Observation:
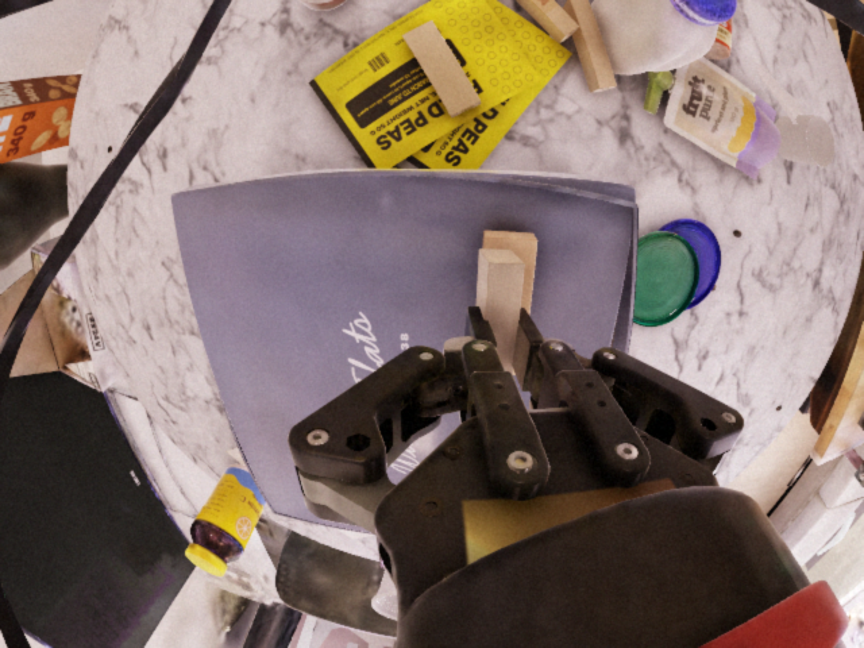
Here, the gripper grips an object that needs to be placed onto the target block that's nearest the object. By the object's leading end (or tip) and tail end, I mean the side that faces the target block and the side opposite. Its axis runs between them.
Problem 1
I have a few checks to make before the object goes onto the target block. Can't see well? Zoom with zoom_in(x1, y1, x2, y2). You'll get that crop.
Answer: zoom_in(350, 180, 590, 420)
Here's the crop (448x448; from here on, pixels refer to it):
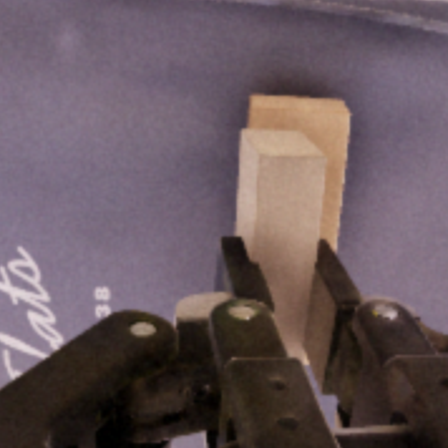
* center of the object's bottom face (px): (260, 273)
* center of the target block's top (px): (289, 246)
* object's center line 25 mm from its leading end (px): (278, 317)
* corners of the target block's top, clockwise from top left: (248, 104), (352, 111), (321, 366), (233, 362)
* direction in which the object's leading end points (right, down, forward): [-0.03, -0.39, 0.92]
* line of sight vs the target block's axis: 25 degrees
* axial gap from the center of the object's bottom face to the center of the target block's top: 9.0 mm
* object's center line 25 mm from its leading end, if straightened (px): (263, 322)
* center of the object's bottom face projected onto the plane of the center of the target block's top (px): (259, 258)

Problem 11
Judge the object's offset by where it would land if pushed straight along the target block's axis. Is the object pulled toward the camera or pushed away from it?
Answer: pushed

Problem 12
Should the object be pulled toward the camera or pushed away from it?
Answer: pulled

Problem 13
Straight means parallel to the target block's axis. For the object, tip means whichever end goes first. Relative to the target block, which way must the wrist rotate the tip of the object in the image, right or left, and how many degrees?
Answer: Right, 8 degrees

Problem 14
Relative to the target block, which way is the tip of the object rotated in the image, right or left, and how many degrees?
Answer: Left, 8 degrees

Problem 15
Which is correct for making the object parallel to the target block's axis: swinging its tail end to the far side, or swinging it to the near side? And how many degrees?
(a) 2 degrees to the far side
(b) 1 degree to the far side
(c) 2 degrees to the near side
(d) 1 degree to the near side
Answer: a

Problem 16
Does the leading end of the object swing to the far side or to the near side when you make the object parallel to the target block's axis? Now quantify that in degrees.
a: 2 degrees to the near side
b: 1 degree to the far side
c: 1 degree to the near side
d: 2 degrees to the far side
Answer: a
